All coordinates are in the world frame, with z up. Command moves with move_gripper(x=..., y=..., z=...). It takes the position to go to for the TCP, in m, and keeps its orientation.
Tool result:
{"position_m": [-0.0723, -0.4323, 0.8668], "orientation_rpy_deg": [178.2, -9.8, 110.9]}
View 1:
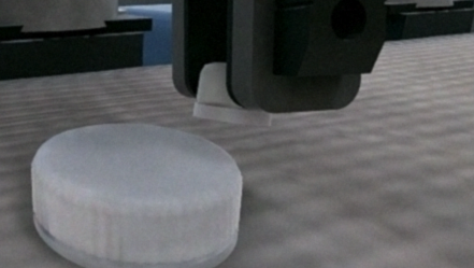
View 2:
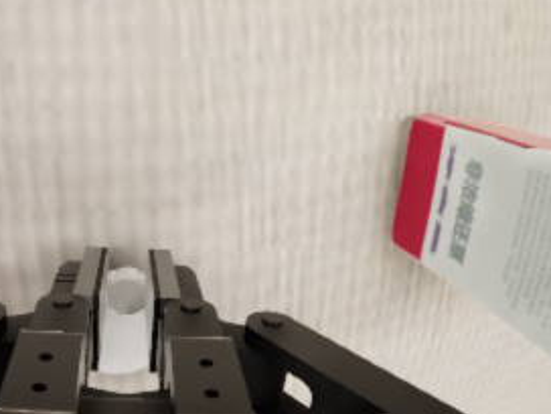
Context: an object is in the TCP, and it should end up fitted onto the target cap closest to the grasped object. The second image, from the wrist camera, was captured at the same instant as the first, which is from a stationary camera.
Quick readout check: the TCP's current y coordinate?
-0.4323
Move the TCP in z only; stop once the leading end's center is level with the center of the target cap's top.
move_gripper(x=-0.0723, y=-0.4323, z=0.8621)
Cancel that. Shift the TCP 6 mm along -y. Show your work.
Now at [-0.0723, -0.4323, 0.8668]
Move by [0.0000, -0.0060, 0.0000]
x: -0.0723 + 0.0000 = -0.0723
y: -0.4323 - 0.0060 = -0.4383
z: 0.8668 + 0.0000 = 0.8668
So: move_gripper(x=-0.0723, y=-0.4383, z=0.8668)
